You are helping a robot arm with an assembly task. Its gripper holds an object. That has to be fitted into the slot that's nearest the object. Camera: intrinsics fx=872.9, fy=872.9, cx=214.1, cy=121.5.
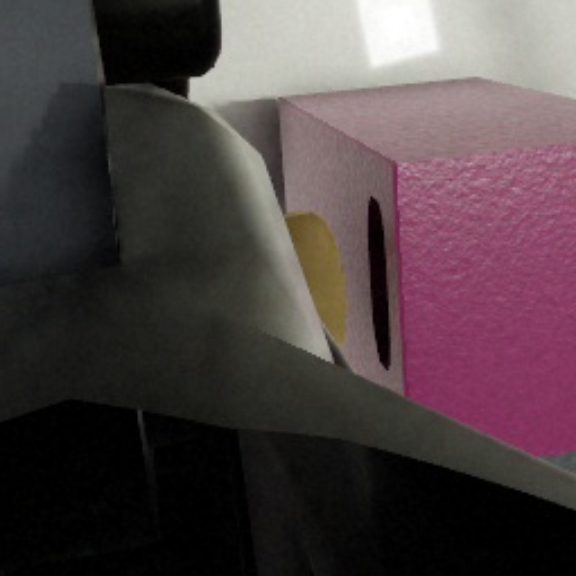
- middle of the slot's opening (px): (378, 283)
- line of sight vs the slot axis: 74°
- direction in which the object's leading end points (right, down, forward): [0.99, -0.13, 0.09]
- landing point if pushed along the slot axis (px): (372, 280)
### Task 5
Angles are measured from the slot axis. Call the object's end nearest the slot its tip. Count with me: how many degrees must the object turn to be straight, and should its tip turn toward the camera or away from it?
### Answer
2 degrees, away from the camera.
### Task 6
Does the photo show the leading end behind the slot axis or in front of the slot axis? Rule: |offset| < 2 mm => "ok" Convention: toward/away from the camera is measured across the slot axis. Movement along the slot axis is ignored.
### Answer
behind
